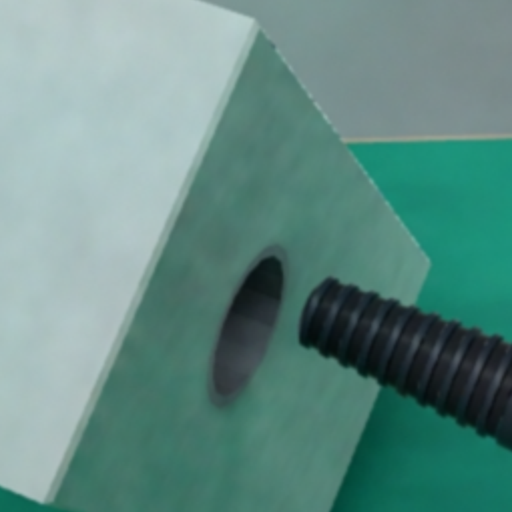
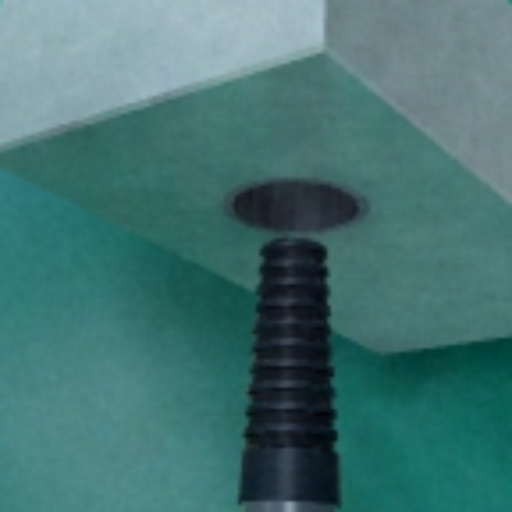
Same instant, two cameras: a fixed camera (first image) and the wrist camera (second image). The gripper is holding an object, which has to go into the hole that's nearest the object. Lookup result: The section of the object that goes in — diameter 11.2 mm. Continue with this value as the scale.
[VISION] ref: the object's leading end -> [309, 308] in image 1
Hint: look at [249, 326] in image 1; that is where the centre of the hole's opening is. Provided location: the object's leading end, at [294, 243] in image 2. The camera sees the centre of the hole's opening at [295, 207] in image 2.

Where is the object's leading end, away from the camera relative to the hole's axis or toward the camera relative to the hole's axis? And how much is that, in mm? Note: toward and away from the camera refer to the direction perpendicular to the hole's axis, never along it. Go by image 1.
Toward, 5.3 mm
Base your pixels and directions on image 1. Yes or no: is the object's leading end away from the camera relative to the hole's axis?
No
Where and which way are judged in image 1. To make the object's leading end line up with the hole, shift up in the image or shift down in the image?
Down
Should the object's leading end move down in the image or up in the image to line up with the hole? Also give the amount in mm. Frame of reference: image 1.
Down, 4.3 mm
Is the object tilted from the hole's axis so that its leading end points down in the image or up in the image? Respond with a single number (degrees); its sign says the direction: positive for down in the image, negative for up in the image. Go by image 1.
-2
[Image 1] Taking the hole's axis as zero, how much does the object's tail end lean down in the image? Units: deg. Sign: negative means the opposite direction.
2
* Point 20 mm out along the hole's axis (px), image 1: [407, 386]
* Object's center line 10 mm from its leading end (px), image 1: [390, 342]
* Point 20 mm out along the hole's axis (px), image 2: [292, 355]
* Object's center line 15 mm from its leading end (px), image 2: [292, 363]
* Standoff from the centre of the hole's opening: 7.7 mm
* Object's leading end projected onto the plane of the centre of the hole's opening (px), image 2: [295, 187]
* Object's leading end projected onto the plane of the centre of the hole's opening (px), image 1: [248, 285]
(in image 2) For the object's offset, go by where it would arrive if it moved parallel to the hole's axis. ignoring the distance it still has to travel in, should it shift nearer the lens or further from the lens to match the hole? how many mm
further from the lens, 6.8 mm
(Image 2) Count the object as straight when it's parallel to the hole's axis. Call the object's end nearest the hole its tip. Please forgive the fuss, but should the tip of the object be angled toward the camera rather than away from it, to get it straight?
No
